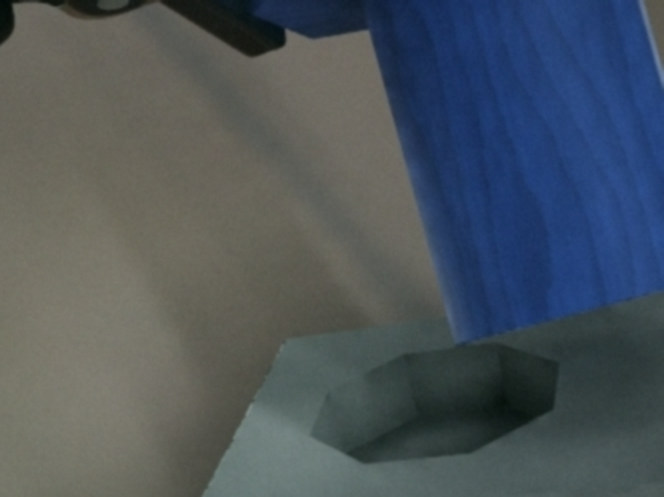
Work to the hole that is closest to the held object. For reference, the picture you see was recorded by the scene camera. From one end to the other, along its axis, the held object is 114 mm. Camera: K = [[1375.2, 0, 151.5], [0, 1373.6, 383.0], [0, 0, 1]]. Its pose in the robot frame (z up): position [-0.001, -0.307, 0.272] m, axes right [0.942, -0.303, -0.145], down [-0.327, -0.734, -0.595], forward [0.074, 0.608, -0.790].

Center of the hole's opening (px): [433, 399]
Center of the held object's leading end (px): [587, 311]
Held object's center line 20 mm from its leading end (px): [548, 170]
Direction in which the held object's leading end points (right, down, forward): [0.26, 0.97, -0.03]
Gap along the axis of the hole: 10 mm
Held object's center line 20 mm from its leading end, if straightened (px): [562, 173]
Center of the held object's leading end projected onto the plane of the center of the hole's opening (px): [598, 375]

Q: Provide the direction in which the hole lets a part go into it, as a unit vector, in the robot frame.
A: [0.00, -0.51, -0.86]

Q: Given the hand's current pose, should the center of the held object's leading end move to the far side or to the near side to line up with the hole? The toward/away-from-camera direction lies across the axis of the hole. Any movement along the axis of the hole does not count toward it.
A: Far side

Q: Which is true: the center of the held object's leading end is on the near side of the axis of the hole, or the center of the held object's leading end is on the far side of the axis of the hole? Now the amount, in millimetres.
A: 2 mm to the near side

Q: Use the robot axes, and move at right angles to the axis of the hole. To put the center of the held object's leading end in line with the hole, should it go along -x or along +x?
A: -x

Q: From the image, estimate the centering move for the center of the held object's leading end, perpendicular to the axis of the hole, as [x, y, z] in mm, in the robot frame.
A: [-20.7, 8.5, -5.0]

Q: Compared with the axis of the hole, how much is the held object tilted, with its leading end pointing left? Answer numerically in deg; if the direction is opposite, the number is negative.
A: -4

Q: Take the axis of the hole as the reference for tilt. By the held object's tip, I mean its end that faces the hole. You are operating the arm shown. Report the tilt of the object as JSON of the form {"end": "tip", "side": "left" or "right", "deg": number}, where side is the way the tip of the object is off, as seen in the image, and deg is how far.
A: {"end": "tip", "side": "right", "deg": 4}

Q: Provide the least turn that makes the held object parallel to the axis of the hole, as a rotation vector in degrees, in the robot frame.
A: [23, -4, 2]

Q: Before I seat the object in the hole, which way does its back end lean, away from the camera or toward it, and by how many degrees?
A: Away from the camera, by 23 degrees.

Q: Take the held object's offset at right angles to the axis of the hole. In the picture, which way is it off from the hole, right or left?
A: right

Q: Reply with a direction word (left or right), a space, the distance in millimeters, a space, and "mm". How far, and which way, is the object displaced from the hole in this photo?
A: right 23 mm
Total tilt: 24°
